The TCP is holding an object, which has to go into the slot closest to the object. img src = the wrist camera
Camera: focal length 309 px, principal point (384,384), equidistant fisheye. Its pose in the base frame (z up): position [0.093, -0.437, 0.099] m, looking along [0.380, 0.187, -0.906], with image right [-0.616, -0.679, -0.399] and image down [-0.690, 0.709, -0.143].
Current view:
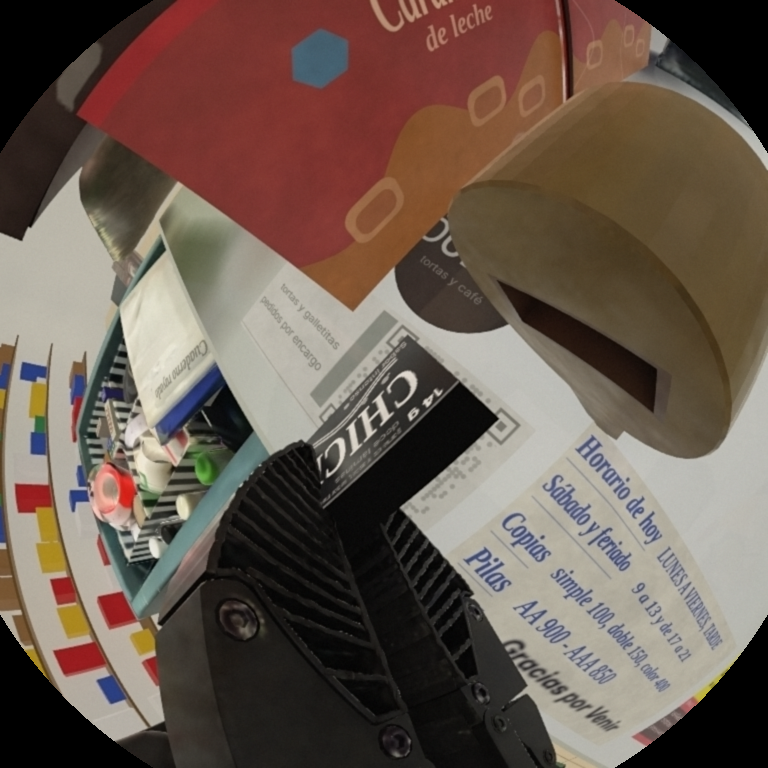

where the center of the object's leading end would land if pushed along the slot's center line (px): (505,307)
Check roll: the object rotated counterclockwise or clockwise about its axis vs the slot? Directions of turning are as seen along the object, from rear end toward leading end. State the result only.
counterclockwise
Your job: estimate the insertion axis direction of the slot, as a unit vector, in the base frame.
[0.00, -1.00, 0.00]
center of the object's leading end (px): (448,366)
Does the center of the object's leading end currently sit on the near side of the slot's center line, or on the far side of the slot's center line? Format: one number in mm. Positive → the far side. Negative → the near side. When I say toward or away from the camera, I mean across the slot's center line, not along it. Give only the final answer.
17.5
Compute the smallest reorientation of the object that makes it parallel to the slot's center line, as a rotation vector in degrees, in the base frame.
[-1, 0, 0]
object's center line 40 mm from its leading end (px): (330,482)
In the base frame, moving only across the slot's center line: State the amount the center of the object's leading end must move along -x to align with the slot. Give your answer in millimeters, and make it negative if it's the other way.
16.3
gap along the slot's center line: 18.3 mm
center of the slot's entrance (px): (573,337)
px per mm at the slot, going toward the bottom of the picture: 6.0
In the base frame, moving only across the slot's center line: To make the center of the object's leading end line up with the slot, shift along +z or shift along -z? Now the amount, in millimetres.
+z, 14.7 mm
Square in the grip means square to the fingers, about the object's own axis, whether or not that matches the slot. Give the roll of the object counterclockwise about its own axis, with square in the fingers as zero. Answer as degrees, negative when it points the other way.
12
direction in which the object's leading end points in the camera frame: [0.68, -0.71, -0.18]
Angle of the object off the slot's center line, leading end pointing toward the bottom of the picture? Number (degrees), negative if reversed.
0
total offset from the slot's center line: 22.0 mm
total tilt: 1 degree
